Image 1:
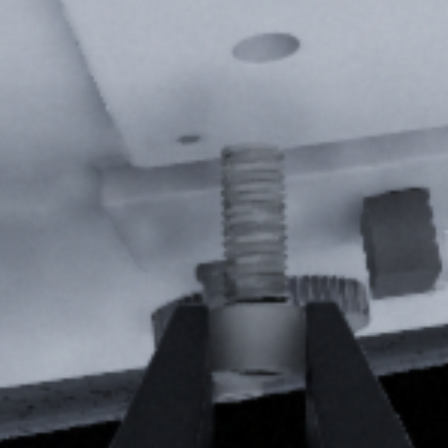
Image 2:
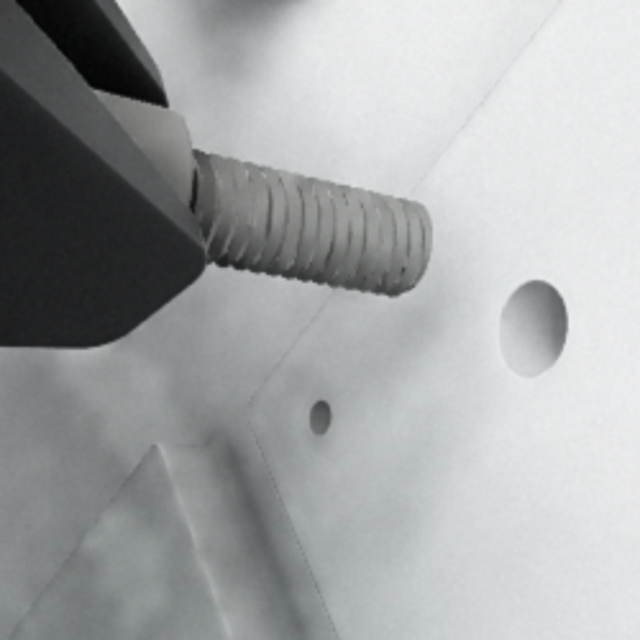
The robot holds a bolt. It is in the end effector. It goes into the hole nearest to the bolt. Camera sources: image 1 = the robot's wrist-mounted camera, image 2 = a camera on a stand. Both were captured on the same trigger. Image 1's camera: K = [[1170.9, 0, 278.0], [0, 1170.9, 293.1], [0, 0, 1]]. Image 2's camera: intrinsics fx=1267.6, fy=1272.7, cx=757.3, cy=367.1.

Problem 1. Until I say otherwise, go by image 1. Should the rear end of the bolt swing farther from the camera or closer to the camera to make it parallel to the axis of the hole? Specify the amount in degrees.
5 degrees closer
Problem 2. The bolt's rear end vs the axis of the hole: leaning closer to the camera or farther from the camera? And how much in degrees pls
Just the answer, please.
5 degrees farther
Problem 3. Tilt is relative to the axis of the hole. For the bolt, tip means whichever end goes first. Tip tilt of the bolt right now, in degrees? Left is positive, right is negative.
-7°
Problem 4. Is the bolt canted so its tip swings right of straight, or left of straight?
Right
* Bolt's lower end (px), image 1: (252, 151)
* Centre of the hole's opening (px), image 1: (265, 49)
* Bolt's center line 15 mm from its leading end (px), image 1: (255, 268)
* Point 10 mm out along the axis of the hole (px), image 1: (276, 120)
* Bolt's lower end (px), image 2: (406, 249)
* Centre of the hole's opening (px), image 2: (530, 328)
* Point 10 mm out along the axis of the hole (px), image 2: (447, 314)
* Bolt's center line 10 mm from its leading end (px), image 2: (292, 226)
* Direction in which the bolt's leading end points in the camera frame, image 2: [0.69, 0.11, 0.72]
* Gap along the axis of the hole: 14.9 mm
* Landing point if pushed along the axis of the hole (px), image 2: (534, 277)
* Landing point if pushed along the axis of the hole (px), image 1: (236, 43)
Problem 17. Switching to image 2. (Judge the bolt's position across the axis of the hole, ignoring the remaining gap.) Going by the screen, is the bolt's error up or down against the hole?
The error is up on the screen.
